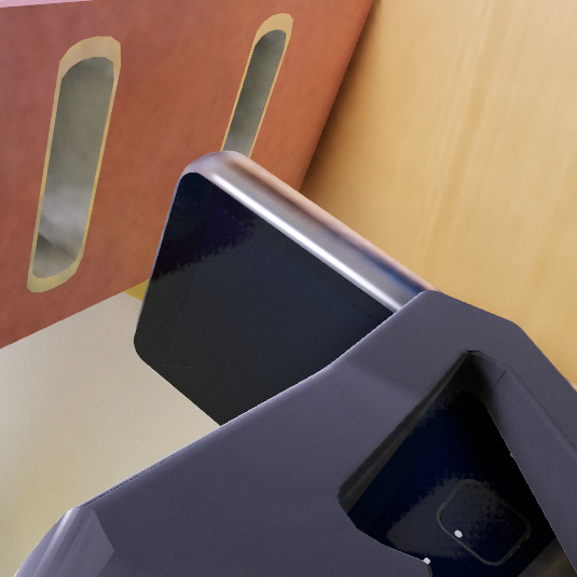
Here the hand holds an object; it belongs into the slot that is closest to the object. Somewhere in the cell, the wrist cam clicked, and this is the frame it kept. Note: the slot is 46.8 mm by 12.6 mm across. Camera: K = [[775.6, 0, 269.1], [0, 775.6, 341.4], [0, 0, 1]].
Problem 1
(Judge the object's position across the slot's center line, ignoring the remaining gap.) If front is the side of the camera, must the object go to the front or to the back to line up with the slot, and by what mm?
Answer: To the back, 1.9 mm.

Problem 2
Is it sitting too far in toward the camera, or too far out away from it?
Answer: Too far in toward the camera

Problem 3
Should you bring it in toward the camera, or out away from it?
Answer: Out away from it
